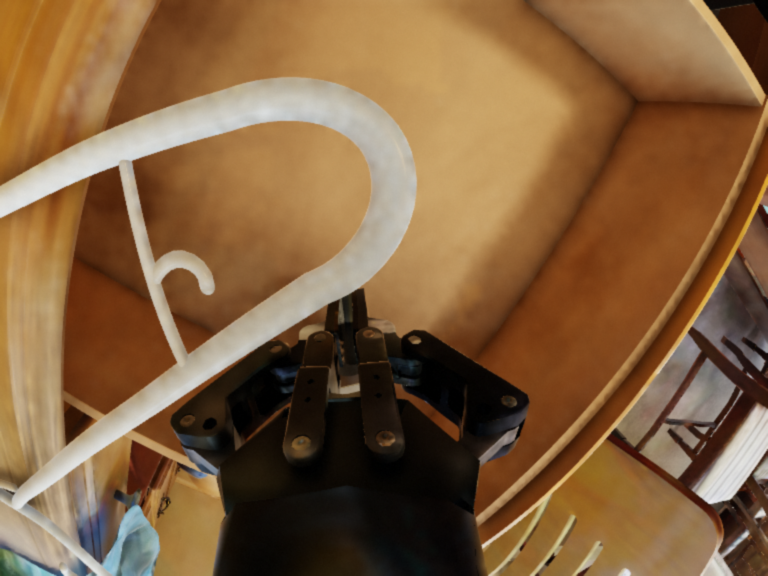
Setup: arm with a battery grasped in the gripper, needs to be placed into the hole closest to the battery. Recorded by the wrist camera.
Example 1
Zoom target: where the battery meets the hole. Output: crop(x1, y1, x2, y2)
crop(290, 290, 410, 410)
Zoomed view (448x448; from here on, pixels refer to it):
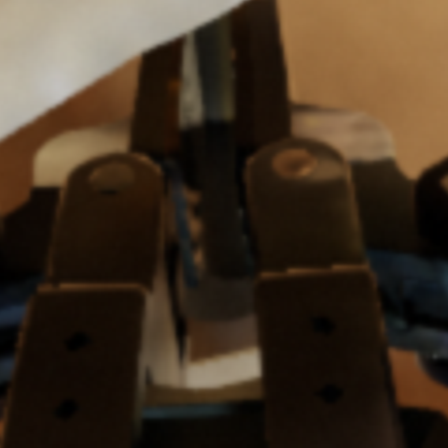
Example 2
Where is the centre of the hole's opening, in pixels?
(221, 293)
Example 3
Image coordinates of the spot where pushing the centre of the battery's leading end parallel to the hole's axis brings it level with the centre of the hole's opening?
(238, 284)
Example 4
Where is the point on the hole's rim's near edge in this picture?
(223, 322)
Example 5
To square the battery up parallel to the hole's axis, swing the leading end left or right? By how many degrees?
0.0 degrees
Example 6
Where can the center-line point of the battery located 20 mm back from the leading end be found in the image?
(226, 148)
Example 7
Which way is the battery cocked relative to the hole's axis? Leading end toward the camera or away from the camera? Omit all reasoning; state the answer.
Toward
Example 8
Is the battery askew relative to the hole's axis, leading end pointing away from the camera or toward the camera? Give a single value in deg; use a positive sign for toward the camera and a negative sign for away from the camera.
5.4
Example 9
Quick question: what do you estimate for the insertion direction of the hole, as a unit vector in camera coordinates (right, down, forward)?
[0.03, 0.92, 0.38]
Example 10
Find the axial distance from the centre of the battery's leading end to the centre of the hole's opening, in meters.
0.0030
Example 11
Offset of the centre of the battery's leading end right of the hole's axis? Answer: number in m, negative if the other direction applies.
0.0027
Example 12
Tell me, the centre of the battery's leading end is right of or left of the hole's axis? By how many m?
0.0027 m right
